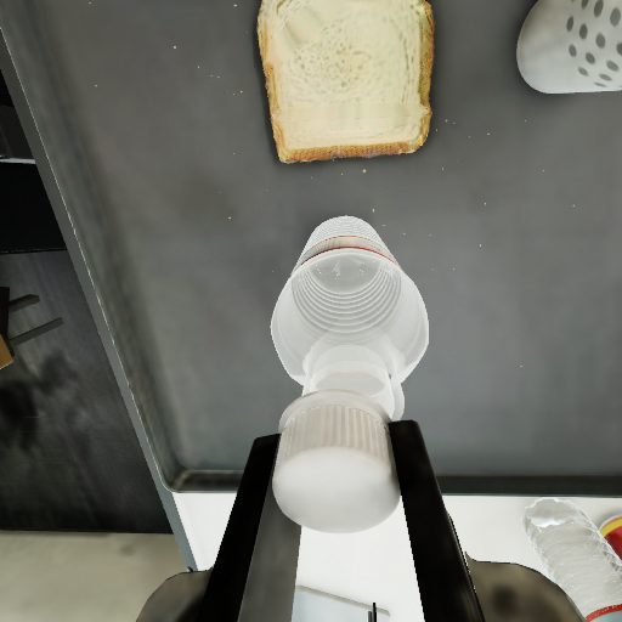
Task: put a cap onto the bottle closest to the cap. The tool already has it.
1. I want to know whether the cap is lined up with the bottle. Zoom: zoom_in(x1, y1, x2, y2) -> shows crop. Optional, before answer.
zoom_in(240, 330, 440, 530)
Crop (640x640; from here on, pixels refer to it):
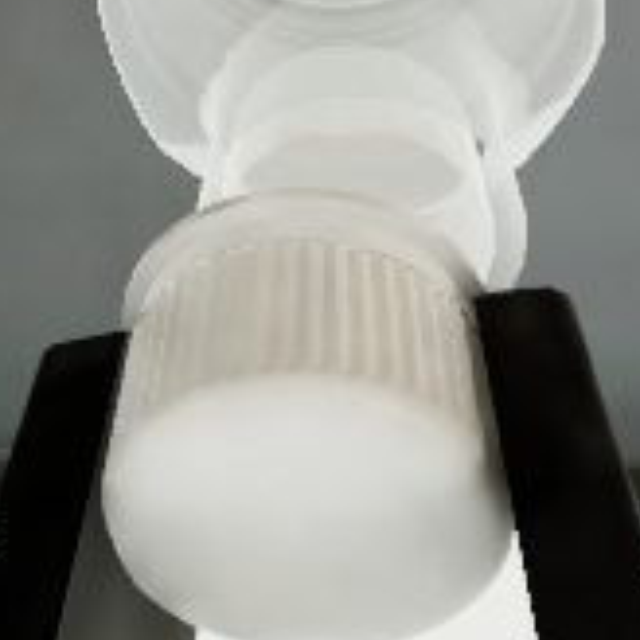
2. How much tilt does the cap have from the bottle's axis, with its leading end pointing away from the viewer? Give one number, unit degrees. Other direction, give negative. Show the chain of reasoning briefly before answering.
If it were straight, the cap would be seen about 43° from end-on
It's seen about 47° from end-on
Its back end leans 47 - 43 = 4° away from the viewer, so its leading end points toward the viewer
Answer: -4
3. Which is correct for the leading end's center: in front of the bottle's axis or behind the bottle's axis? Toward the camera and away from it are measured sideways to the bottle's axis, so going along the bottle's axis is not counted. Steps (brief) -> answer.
Leading end at [305, 327], bottle at [353, 246]
Gap along the axis ≈ 7.2 mm
Pushed straight on, it lands at [307, 263]
Its miss has a component of 18.7 px away from the viewer
Scale that way ≈ 10.08 px/mm
Offset = 18.7 / 10.08 = 1.9 mm
Answer: Behind
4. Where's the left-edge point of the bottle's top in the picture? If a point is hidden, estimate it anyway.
[215, 241]
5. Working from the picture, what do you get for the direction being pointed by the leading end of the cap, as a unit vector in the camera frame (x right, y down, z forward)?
[0.07, -0.44, 0.90]
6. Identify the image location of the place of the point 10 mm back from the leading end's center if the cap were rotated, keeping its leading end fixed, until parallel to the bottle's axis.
[302, 438]
